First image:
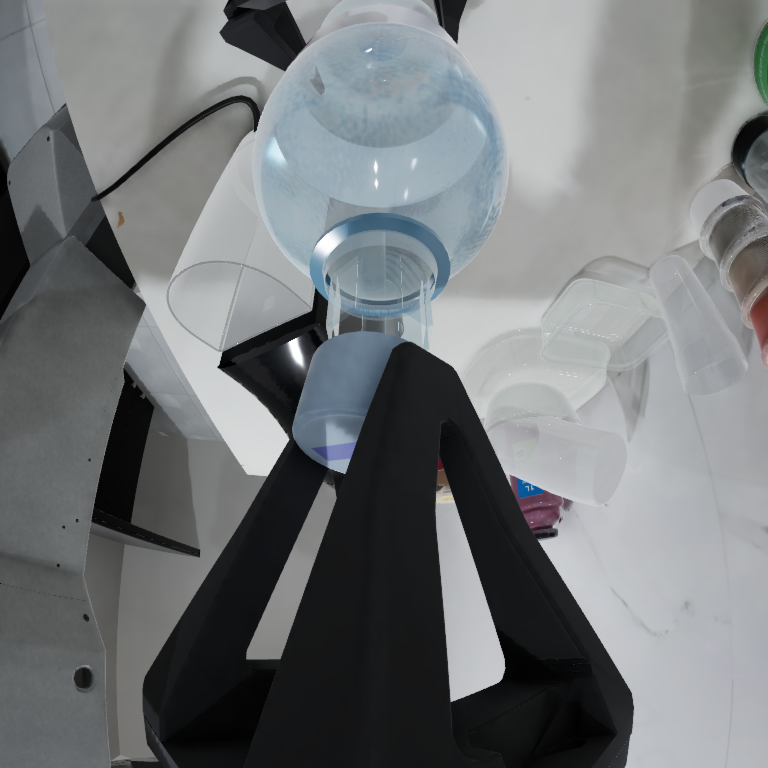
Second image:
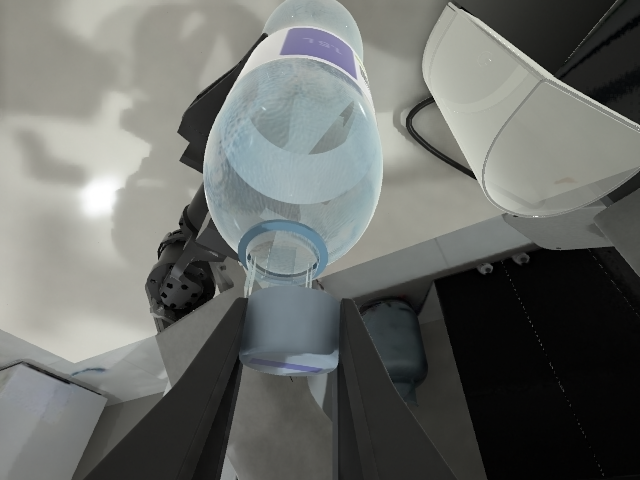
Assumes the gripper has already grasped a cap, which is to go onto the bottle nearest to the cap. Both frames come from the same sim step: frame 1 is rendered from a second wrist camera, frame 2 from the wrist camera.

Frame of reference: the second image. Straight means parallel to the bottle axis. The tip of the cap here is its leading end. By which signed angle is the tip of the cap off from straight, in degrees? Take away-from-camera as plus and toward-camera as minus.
-12°

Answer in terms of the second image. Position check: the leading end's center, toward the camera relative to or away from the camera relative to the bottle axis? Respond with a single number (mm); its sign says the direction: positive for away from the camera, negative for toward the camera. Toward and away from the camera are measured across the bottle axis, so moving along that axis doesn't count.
-4
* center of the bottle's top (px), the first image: (379, 337)
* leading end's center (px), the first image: (376, 379)
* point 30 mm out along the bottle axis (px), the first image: (378, 482)
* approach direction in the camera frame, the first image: [0.00, -0.87, 0.49]
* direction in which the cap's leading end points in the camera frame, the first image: [0.15, -0.79, 0.60]
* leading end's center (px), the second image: (293, 306)
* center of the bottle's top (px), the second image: (277, 298)
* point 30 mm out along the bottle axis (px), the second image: (264, 391)
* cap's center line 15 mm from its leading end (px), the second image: (289, 356)
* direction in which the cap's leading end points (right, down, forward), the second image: [0.04, -0.83, 0.56]
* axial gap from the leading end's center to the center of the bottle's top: 6 mm
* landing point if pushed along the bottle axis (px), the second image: (295, 291)
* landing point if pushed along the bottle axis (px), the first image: (376, 356)

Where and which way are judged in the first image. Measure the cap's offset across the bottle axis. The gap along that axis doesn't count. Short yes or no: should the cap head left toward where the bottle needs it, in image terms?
No

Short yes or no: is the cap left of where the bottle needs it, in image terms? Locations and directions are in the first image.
Yes
